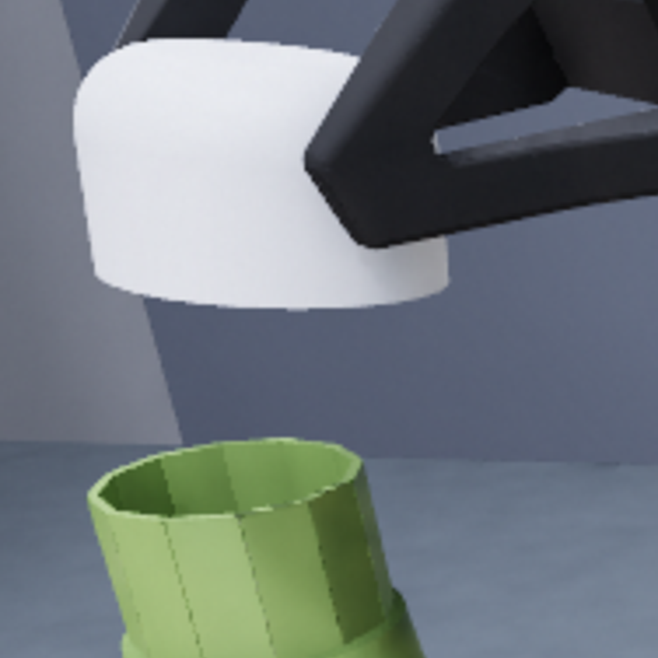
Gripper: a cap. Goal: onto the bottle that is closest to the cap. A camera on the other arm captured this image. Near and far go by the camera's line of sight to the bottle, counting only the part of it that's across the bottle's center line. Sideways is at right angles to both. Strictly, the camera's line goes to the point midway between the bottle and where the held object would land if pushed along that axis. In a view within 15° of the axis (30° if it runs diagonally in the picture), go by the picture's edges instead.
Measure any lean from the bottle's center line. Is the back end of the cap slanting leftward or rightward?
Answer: It slants rightward.
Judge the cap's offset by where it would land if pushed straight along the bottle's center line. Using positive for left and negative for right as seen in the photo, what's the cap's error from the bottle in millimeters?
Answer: -12.9 mm
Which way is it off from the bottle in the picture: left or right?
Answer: Right
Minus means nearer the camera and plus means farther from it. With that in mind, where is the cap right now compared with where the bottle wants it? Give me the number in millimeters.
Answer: -20.1 mm
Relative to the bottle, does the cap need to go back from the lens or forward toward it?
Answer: Back from the lens, 20.1 mm.
